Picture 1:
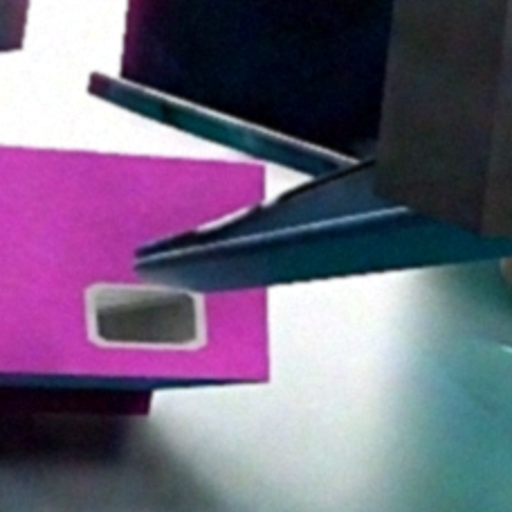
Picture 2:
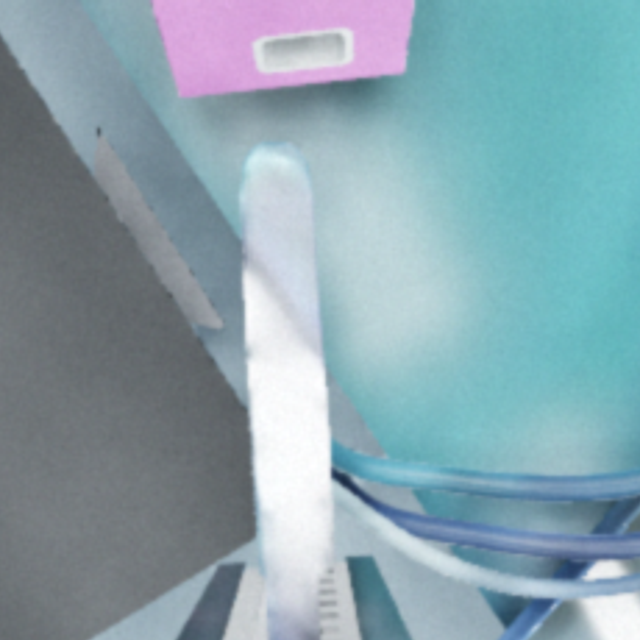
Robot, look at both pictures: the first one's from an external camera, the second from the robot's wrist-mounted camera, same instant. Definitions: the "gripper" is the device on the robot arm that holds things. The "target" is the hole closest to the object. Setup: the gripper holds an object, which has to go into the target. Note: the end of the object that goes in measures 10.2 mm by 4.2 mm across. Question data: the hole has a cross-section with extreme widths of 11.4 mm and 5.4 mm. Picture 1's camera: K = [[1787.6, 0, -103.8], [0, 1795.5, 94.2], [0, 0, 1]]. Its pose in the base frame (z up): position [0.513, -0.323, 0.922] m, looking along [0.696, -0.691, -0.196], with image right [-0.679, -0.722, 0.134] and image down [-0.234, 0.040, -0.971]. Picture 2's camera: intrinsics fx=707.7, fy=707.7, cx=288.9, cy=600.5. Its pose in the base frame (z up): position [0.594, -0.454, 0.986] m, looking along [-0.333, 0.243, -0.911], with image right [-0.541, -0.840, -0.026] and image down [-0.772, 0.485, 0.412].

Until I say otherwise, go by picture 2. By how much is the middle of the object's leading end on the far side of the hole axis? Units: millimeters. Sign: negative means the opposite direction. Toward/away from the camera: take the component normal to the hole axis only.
-3.1

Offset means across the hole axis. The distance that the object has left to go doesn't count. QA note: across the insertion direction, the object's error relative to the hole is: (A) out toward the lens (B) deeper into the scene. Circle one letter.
A

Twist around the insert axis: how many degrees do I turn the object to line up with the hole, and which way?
10°, counterclockwise

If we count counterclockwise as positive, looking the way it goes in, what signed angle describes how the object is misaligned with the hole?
-10°

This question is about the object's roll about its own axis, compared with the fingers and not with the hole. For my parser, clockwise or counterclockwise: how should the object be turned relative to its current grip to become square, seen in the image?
counterclockwise

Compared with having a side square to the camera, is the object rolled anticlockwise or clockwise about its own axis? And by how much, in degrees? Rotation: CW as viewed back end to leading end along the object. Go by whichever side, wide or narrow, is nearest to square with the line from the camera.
clockwise, 8°

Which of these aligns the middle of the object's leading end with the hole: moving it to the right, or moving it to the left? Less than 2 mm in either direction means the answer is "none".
right

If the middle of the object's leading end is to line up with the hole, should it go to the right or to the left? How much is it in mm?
right, 5.0 mm

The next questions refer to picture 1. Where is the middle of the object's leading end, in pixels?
(164, 270)

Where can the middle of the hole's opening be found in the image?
(146, 316)

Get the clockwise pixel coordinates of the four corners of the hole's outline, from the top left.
(95, 288), (195, 292), (196, 344), (95, 341)

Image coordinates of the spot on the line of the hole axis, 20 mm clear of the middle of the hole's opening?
(237, 302)

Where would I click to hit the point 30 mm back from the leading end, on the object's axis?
(324, 232)

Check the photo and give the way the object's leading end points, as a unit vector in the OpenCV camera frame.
[-0.29, 0.19, 0.94]

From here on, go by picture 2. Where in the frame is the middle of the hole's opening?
(303, 51)

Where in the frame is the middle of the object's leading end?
(273, 148)

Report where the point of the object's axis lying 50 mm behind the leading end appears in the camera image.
(295, 524)

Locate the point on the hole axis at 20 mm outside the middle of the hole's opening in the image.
(314, 198)

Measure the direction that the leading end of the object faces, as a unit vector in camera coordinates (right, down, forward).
[-0.06, -1.00, 0.00]

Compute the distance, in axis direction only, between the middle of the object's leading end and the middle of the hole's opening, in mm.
14.7 mm

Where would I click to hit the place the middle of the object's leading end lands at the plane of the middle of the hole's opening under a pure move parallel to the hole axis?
(266, 37)

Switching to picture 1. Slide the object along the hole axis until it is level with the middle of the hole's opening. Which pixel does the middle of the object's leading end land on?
(102, 283)
